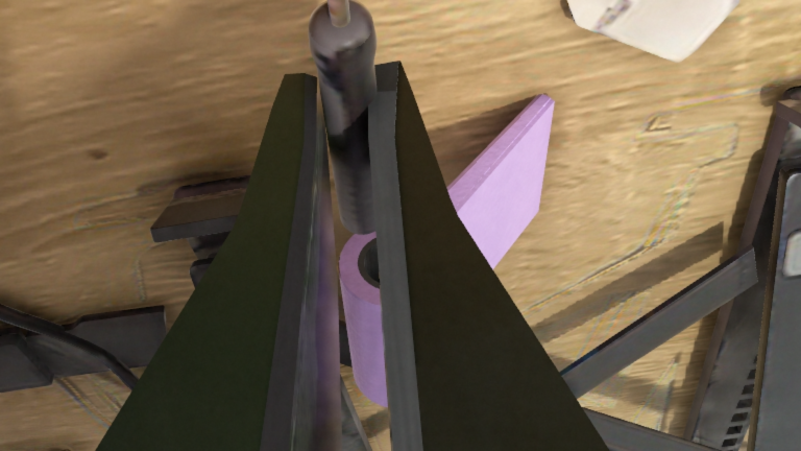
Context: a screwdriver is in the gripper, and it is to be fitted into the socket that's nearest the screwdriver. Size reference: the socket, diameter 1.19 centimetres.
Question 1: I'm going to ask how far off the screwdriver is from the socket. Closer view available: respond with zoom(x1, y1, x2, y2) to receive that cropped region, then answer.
zoom(190, 0, 550, 360)
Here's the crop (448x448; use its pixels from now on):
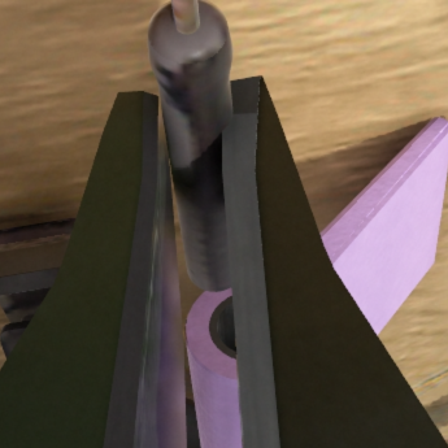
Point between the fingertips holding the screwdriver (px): (204, 167)

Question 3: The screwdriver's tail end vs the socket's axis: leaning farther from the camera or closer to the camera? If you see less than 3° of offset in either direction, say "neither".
Closer
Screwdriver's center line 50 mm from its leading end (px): (194, 72)

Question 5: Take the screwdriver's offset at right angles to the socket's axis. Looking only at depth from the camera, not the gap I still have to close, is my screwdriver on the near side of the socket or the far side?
It's on the near side.
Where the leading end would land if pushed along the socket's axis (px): (223, 344)
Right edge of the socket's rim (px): (291, 322)

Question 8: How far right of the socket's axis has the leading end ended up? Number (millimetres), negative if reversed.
-5.2

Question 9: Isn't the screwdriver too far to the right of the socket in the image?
No
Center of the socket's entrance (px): (254, 325)
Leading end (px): (215, 268)
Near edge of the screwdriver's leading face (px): (217, 294)
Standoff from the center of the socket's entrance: 18.2 mm
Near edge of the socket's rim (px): (257, 355)
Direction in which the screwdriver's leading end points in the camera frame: [0.00, 0.37, 0.93]
